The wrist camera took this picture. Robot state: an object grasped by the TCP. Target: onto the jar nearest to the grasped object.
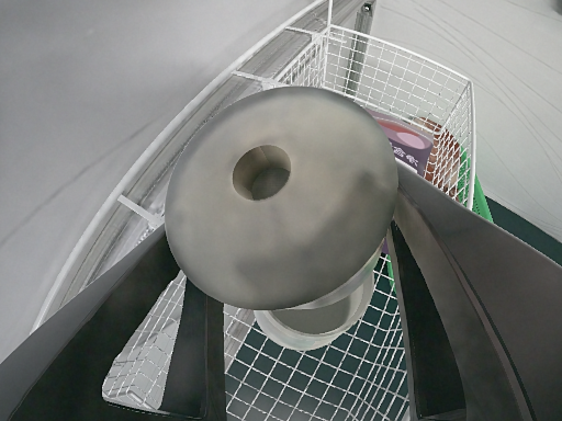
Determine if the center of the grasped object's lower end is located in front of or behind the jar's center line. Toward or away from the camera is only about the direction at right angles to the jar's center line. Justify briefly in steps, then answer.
Bottom at (303, 227), jar at (317, 277)
Gap along the axis ≈ 24.6 mm
Pushed straight on, it lands at (299, 251)
Its miss has a component of 19.6 px away from the viewer
Scale that way ≈ 2.48 px/mm
Offset = 19.6 / 2.48 = 7.9 mm
=> behind

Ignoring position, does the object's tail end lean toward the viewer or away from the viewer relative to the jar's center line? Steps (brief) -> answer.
Bottom at (303, 227)
30 mm back along its center line: (271, 185)
If it were straight, that would be at (311, 172)
The difference has a component of 19.9 px toward the viewer
At about 4.05 px/mm, that's 19.9 / 4.05 = 4.9 mm
Its tail end leans asin(4.9 / 30) = 9° that way, so its bottom points away from the viewer
=> toward

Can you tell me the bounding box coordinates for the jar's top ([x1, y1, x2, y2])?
[257, 222, 375, 336]

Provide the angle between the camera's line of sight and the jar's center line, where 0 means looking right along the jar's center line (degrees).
14°
